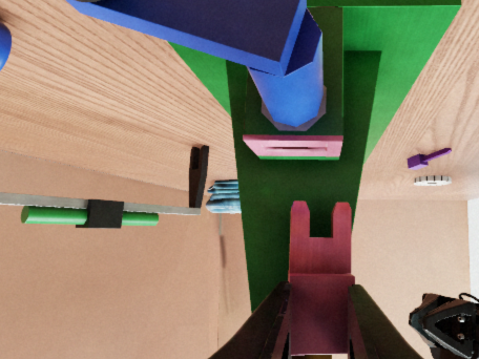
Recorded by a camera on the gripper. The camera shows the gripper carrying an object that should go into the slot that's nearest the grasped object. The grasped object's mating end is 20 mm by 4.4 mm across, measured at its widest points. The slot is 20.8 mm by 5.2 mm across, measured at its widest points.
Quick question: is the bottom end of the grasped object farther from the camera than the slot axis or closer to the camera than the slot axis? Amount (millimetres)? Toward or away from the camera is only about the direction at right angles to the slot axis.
Closer, 1.1 mm
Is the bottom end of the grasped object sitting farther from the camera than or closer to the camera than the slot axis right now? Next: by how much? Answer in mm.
Closer, 1.1 mm
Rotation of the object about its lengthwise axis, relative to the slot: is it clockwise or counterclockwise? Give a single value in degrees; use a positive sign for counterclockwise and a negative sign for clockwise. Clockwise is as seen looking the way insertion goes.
-8
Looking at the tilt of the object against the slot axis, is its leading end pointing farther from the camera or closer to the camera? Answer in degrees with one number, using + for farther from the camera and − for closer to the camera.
0
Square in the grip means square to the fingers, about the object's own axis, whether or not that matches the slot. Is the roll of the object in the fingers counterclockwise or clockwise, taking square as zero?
Clockwise
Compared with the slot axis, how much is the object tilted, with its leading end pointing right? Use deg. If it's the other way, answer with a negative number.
0
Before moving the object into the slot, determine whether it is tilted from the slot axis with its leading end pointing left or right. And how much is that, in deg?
0°
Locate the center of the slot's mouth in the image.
x=295, y=149
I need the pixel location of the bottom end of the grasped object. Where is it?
x=320, y=201
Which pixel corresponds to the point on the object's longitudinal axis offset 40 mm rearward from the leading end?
x=319, y=328
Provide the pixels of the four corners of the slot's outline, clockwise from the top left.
x=264, y=146, x=325, y=147, x=325, y=151, x=267, y=151
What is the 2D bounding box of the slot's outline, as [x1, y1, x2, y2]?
[264, 146, 325, 151]
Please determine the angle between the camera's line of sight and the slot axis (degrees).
75°
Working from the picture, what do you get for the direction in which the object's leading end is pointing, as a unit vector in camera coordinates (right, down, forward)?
[0.02, -0.98, 0.17]
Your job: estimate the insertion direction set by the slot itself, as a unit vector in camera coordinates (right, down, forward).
[0.02, -0.99, 0.16]
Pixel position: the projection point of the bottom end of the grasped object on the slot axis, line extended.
x=293, y=201
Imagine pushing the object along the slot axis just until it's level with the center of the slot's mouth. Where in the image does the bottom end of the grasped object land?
x=321, y=149
